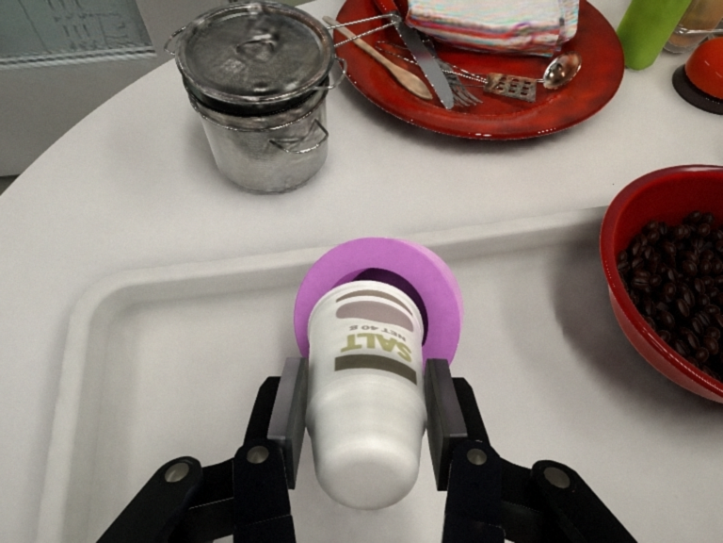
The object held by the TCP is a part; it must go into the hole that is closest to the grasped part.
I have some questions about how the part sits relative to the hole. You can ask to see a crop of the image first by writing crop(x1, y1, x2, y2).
crop(170, 210, 490, 530)
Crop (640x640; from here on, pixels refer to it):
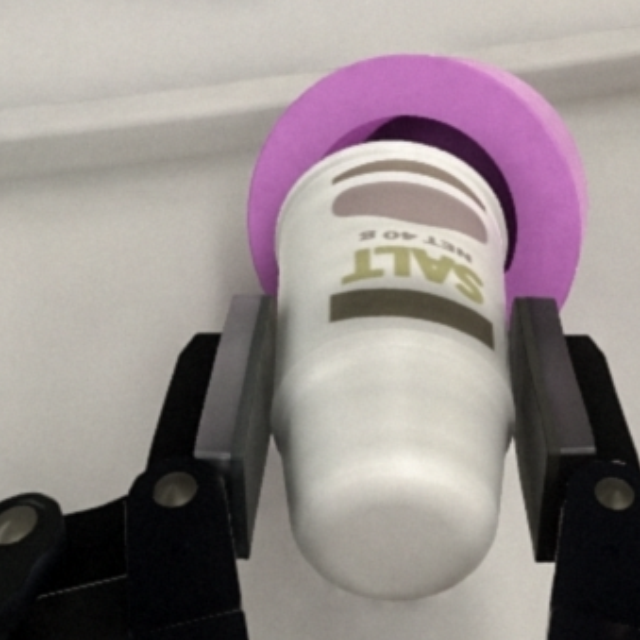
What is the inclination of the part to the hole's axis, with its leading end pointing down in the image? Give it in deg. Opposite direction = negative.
-24
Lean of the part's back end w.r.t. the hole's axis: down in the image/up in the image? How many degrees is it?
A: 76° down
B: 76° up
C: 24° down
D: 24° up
C
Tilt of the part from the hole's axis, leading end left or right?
left
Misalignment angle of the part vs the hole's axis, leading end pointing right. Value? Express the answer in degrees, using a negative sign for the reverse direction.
-13
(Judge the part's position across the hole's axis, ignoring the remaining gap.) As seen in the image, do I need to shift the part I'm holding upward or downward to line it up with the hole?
upward
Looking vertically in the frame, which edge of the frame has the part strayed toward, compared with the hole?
The bottom edge
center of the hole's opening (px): [406, 225]
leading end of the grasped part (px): [390, 240]
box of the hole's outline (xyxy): [301, 115, 517, 334]
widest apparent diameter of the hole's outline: 222 px
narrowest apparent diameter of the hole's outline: 212 px
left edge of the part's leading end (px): [277, 250]
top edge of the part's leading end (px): [391, 139]
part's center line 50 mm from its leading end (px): [393, 428]
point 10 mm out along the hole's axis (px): [395, 233]
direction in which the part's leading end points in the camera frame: [0.00, -0.46, 0.89]
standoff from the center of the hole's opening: 13.1 mm
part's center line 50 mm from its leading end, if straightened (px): [310, 299]
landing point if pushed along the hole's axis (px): [405, 229]
